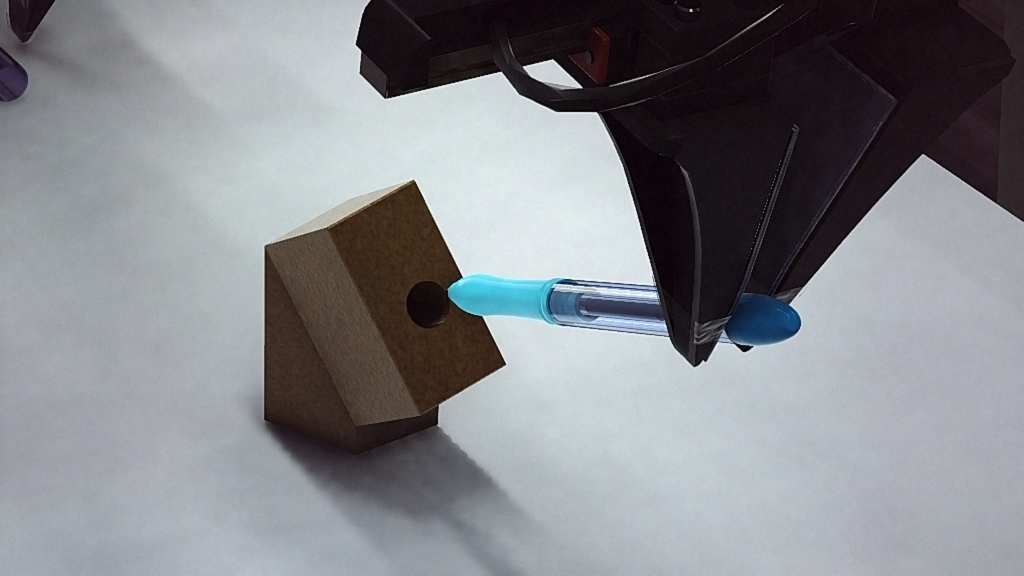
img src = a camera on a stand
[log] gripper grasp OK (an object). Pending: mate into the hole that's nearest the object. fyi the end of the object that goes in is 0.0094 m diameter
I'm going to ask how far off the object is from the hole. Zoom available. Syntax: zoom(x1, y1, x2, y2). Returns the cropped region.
zoom(380, 230, 530, 380)
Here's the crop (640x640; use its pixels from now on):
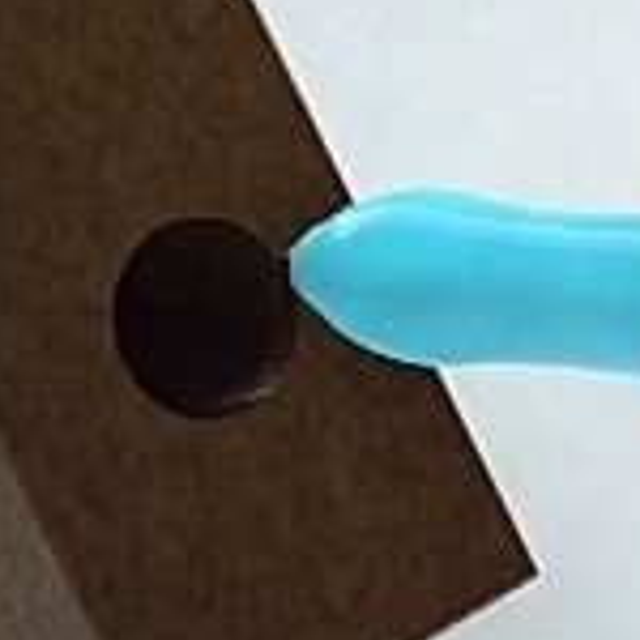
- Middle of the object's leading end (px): (277, 262)
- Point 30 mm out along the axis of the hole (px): (451, 262)

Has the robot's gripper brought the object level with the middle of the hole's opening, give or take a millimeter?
No
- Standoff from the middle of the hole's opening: 11 mm

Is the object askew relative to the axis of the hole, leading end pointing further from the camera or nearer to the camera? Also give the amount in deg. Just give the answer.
1° nearer

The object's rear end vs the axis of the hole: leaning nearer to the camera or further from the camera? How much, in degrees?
1° further
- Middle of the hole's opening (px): (205, 318)

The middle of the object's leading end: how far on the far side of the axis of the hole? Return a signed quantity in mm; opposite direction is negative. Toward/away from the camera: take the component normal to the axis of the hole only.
0
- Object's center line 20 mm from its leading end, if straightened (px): (443, 223)
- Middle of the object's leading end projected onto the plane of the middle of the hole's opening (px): (190, 282)

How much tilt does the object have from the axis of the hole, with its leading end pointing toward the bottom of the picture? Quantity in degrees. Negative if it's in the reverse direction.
-9

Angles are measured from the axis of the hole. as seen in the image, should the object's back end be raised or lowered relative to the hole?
it should be raised.

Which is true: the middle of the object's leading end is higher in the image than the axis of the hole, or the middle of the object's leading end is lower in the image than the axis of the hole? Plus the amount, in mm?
2 mm higher

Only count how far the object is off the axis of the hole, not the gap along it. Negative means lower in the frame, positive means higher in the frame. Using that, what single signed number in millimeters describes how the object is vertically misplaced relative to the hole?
+2 mm
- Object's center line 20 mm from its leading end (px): (458, 278)
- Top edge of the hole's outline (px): (182, 218)
